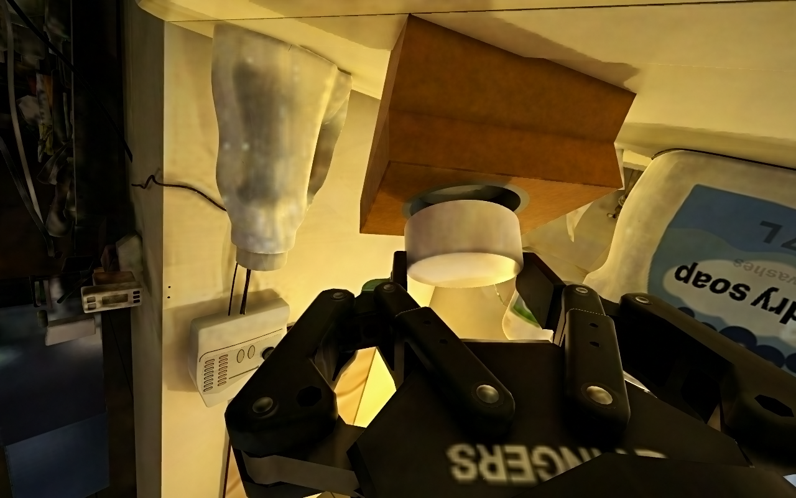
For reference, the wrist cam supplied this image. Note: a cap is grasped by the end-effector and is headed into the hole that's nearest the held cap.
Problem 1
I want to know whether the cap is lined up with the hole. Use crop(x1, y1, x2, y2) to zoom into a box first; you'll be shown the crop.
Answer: crop(340, 60, 600, 320)
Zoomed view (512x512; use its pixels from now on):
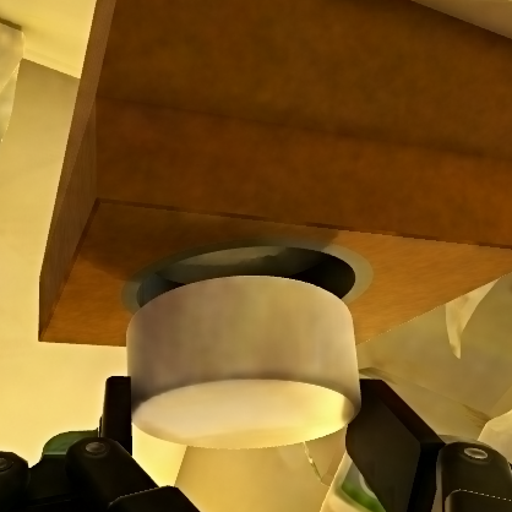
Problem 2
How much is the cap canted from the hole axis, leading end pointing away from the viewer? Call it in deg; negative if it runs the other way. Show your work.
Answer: If it were straight, the cap would be seen about 72° from end-on
It's seen about 64° from end-on
Its rear end leans 72 - 64 = 8° toward the viewer, so its leading end points away from the viewer
Final answer: 8
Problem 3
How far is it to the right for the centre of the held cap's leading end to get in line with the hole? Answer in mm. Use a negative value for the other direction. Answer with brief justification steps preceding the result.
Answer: Leading end at (235, 330), hole at (242, 294)
Gap along the axis ≈ 15.5 mm
Pushed straight in, it lands at (232, 279)
Its miss has a component of 9.2 px to the left
Scale that way ≈ 3.42 px/mm
Offset = 9.2 / 3.42 = 2.7 mm
Final answer: 2.7
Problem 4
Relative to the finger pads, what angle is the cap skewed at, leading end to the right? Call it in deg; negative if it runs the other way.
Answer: 0
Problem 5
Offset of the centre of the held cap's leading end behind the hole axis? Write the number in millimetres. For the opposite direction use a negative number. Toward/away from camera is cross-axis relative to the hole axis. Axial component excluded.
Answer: -12.1
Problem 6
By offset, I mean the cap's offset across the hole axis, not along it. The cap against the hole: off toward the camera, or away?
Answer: toward the camera
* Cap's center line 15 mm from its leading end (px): (238, 379)
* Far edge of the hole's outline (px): (243, 327)
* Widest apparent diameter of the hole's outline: 219 px
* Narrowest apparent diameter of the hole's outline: 79 px
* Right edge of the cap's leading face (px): (350, 322)
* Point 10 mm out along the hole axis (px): (244, 324)
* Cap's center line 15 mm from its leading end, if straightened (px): (238, 382)
